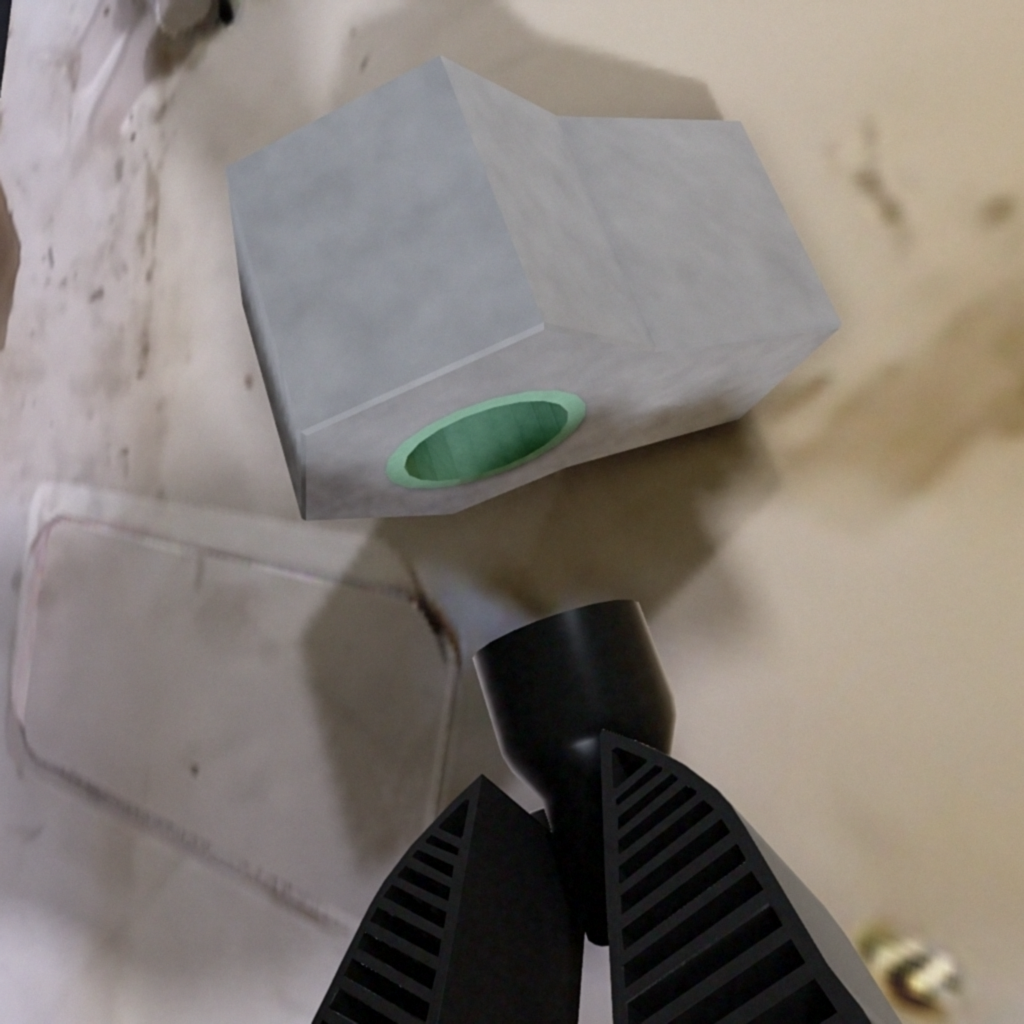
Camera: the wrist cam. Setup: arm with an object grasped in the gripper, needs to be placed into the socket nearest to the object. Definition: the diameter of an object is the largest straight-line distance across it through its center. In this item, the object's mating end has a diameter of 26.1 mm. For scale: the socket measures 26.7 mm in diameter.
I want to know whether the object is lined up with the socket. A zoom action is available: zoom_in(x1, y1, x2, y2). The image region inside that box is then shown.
zoom_in(100, 250, 700, 850)
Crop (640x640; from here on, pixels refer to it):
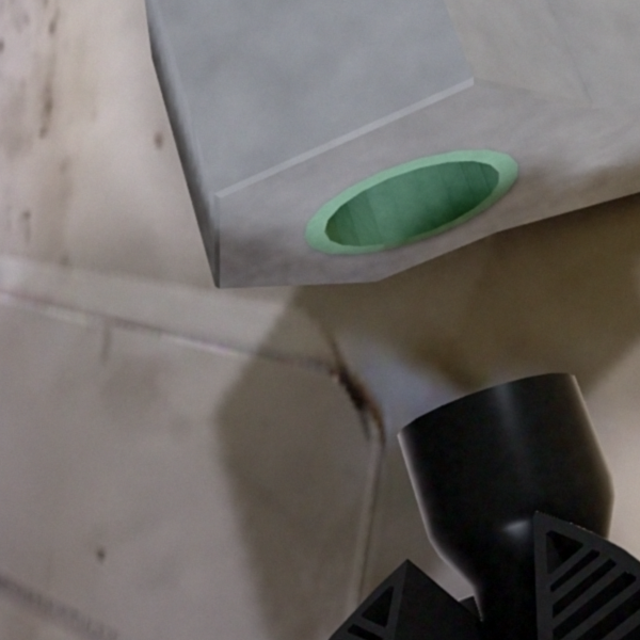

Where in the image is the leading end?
[486, 408]

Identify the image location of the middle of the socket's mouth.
[413, 206]

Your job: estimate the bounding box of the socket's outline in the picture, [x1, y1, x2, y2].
[324, 161, 498, 245]

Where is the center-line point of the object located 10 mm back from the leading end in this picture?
[510, 476]

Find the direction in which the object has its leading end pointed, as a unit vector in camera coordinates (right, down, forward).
[-0.30, -0.89, 0.33]

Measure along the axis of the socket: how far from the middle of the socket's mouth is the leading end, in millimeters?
31.0 mm

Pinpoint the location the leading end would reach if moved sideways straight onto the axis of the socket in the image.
[483, 406]

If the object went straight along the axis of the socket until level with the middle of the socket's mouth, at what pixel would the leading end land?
[417, 213]

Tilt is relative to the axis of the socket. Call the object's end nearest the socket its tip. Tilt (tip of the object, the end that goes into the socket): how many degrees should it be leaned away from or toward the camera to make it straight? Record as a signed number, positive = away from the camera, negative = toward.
-4.7°

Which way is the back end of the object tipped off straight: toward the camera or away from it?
The back end is tipped toward the camera.

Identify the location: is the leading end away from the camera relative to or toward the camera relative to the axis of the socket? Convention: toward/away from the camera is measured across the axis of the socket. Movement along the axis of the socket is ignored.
away

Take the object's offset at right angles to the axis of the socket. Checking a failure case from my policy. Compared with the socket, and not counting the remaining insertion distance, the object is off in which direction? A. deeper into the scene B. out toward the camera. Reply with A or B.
A
